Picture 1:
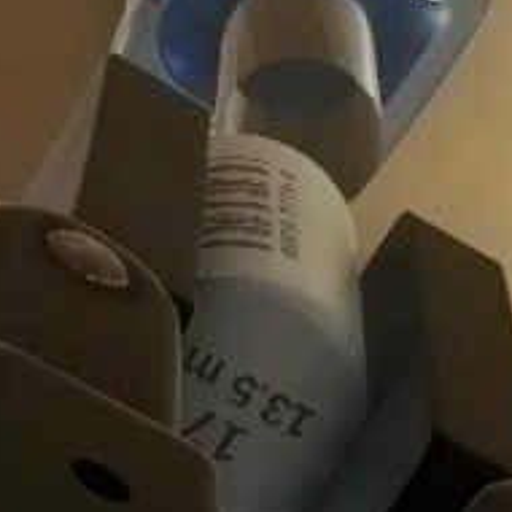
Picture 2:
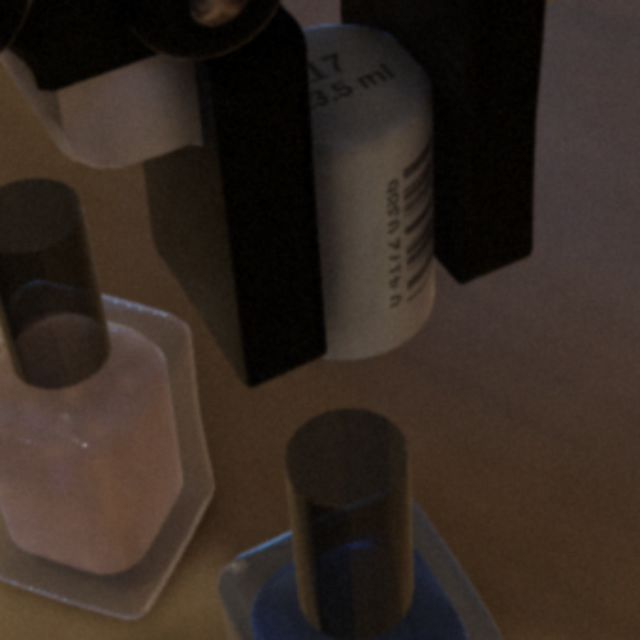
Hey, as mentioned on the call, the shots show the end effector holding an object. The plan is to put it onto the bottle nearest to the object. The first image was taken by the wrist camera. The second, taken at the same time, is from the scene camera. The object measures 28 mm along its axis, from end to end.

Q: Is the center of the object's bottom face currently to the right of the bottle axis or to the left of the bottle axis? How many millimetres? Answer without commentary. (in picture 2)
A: right, 0.9 mm
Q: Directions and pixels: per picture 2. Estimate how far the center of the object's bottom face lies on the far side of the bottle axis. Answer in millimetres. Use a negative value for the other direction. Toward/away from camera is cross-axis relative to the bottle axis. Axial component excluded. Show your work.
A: Picture 2: leading end at (346, 293), bottle at (347, 457)
Picture 1: leading end at (233, 249), bottle at (298, 137)
Let g be the gap along the axis, d the offset away from picture 2's camera, and s the offset to the right in picture 2
s ≈ 0.9 mm
In picture 2 it looks 15.7 mm out along the axis: 0.61 g + 0.8 d = 15.7
In picture 1 it looks -4.6 mm across the axis (right is positive): -0.85 d - 0.53 s = -4.6
Solving: g = 19.4 mm, d = 4.9 mm
=> 4.9
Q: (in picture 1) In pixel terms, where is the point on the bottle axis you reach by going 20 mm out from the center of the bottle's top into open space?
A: (299, 227)
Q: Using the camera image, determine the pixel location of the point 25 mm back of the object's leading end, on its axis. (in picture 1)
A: (229, 391)
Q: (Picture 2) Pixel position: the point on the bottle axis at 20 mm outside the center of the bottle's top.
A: (339, 328)
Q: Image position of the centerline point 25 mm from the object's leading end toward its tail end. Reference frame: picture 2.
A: (337, 101)
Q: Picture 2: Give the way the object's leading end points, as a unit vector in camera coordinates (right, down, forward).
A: [-0.01, 0.73, 0.68]
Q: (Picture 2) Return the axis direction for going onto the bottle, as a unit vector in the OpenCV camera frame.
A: [-0.01, 0.74, 0.67]
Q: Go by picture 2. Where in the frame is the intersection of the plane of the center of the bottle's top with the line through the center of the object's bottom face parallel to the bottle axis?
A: (353, 419)
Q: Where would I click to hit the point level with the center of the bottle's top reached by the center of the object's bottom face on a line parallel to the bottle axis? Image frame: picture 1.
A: (239, 160)
